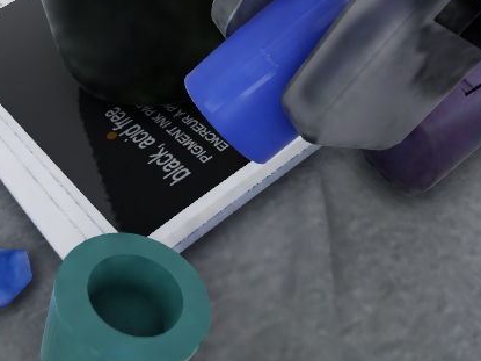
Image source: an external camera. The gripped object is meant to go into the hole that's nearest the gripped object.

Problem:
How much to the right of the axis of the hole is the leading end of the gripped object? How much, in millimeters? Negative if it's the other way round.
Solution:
0.3

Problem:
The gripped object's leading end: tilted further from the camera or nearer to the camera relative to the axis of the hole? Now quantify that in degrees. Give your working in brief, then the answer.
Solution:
If it were straight, the gripped object would be seen about 63° from end-on
It's seen about 77° from end-on
Its rear end leans 77 - 63 = 14° further from the camera, so its leading end points nearer to the camera
=> Nearer, 14 degrees

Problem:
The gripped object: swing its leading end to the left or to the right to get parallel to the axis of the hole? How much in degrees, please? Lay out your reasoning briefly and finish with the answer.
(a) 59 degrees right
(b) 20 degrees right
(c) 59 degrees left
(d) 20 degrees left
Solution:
Leading end at (225, 119)
10 mm back along its center line: (277, 75)
If it were straight, that would be at (255, 63)
The difference has a component of 25.7 px to the right
At about 7.34 px/mm, that's 25.7 / 7.34 = 3.5 mm
Its rear end leans asin(3.5 / 10) = 20° that way, so its leading end points to the left
=> b

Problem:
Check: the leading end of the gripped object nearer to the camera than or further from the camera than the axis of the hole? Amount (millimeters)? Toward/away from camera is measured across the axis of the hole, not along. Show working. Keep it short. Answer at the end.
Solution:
Leading end at (225, 119), hole at (136, 293)
Gap along the axis ≈ 34.3 mm
Pushed straight in, it lands at (152, 264)
Its miss has a component of 33.3 px further from the camera
Scale that way ≈ 4.04 px/mm
Offset = 33.3 / 4.04 = 8.2 mm
=> Further, 8.2 mm

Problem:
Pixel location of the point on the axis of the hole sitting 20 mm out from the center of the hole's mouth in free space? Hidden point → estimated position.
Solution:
(173, 217)

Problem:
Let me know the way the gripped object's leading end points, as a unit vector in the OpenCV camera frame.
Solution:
[-0.70, 0.51, 0.50]

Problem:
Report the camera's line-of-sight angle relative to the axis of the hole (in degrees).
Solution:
39 degrees
